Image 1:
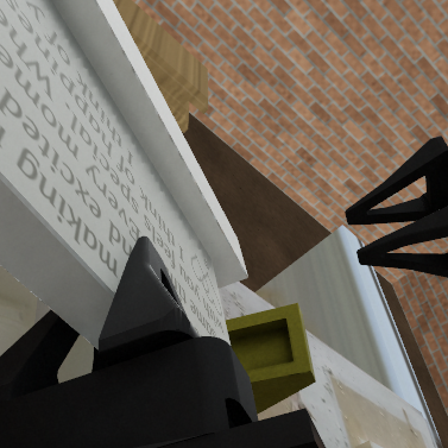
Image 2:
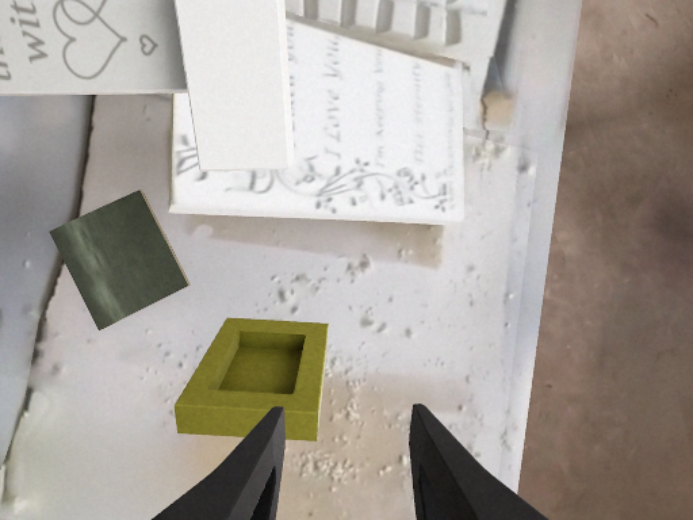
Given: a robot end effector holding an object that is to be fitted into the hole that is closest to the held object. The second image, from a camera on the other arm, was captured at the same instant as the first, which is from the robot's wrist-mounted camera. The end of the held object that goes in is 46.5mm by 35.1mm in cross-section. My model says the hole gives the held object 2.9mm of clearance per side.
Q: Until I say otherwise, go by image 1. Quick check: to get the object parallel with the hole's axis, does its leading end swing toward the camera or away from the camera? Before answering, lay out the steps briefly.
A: Leading end at (209, 270)
50 mm back along its center line: (180, 223)
If it were straight, that would be at (180, 218)
The difference has a component of 3.6 px toward the camera
At about 1.05 px/mm, that's 3.6 / 1.05 = 3.4 mm
Its tail end leans asin(3.4 / 50) = 4° that way, so its leading end points away from the camera
Answer: Toward
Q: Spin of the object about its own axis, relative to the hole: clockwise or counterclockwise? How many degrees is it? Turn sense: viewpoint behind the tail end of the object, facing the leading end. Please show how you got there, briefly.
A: Across its leading end, its midline runs from (178, 282) to (243, 257)
Matched to the hole, that would run from (177, 279) to (243, 260)
So it's rolled about 6° counterclockwise
Answer: Counterclockwise, 6 deg
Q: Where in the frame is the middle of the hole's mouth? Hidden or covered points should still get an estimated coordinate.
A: (257, 346)
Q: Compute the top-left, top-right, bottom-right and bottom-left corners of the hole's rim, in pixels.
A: (224, 332), (286, 317), (293, 361), (227, 374)
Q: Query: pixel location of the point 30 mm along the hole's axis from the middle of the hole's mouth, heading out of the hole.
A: (246, 325)
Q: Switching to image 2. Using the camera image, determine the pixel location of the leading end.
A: (252, 163)
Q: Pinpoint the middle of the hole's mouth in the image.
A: (262, 358)
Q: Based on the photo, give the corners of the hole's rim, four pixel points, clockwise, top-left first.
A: (237, 330), (305, 334), (293, 394), (207, 389)
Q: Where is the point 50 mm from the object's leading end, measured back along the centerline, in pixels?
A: (240, 35)
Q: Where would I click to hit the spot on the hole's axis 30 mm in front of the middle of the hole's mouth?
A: (261, 309)
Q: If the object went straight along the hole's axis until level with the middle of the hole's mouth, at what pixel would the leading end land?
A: (258, 356)
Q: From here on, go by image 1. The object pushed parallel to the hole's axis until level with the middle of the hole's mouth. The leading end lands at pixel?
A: (255, 349)
